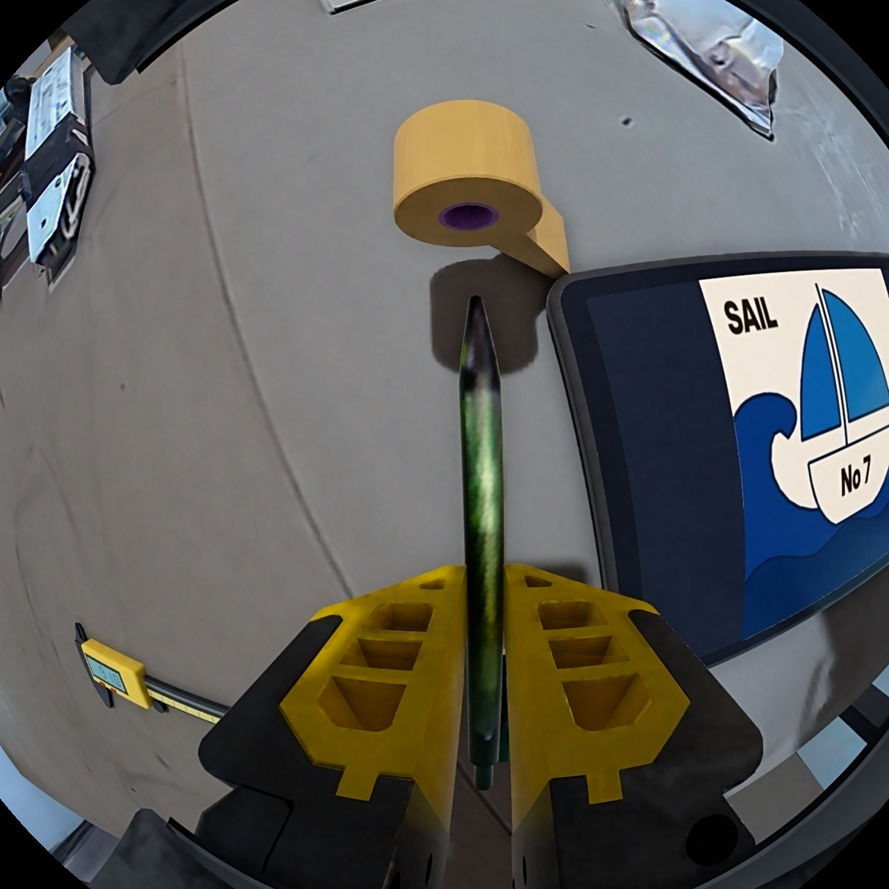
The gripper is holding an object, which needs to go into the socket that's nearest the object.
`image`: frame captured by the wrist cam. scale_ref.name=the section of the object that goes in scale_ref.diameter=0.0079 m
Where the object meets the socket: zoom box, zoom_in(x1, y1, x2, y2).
zoom_in(310, 170, 590, 450)
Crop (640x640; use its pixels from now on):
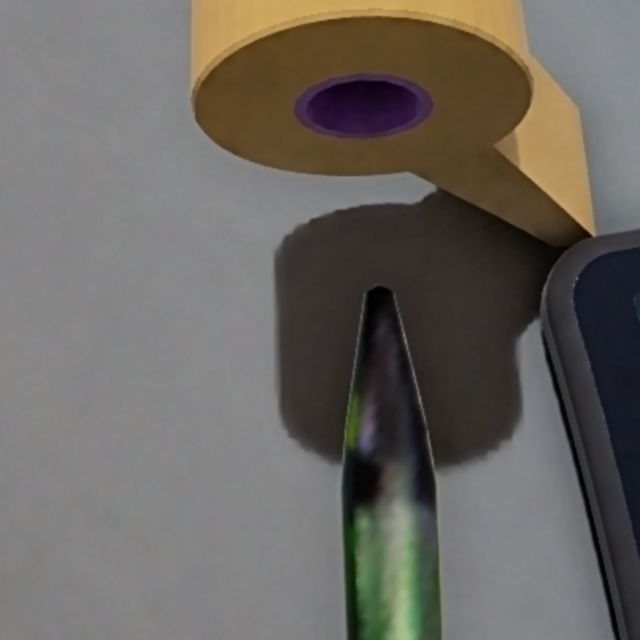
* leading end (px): x=378, y=283
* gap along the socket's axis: 19.0 mm
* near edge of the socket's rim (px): x=361, y=80
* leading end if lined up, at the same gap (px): x=374, y=274
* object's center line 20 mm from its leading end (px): x=388, y=477
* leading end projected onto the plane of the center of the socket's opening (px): x=368, y=121
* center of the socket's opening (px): x=363, y=108

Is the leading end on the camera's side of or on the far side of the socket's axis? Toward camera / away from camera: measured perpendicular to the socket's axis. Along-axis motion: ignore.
far side

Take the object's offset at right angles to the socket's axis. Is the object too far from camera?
Yes
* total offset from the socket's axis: 3.1 mm
